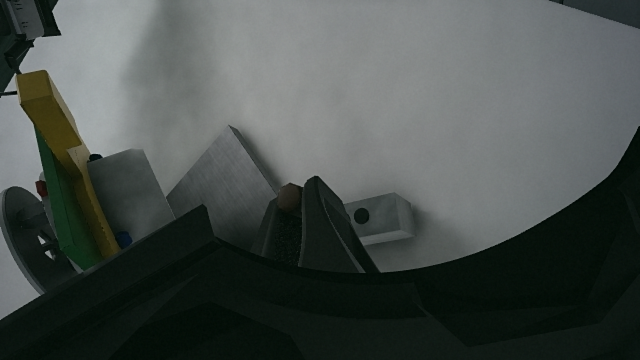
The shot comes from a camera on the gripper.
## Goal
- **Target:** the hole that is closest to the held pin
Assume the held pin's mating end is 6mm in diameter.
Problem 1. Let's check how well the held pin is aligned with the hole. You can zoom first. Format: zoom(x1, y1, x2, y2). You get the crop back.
zoom(290, 160, 390, 260)
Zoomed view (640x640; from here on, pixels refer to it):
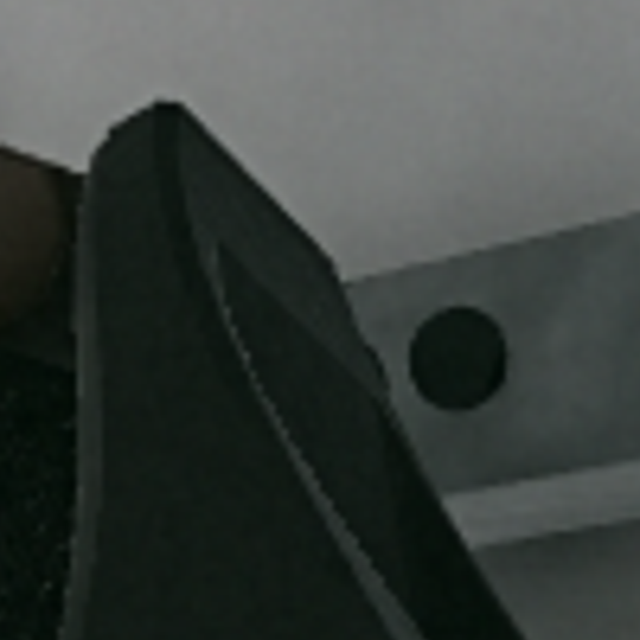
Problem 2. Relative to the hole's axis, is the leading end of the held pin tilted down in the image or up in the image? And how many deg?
Down, 1°
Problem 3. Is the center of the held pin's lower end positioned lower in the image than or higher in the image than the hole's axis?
Lower
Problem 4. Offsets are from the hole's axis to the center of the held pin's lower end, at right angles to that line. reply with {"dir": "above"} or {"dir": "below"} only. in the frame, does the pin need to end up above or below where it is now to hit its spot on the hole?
{"dir": "above"}
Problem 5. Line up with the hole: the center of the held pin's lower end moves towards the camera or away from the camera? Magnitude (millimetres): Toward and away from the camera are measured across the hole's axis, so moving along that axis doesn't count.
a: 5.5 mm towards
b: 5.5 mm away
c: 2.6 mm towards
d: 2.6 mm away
c
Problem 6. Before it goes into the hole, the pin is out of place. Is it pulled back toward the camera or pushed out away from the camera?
Pushed out
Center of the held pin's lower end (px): (379, 386)
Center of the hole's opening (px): (457, 358)
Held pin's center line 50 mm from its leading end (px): (69, 270)
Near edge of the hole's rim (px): (505, 375)
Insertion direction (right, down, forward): [0.48, 0.23, 0.84]
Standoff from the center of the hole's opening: 7.8 mm
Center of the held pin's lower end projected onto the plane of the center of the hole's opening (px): (416, 398)
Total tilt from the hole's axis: 1°
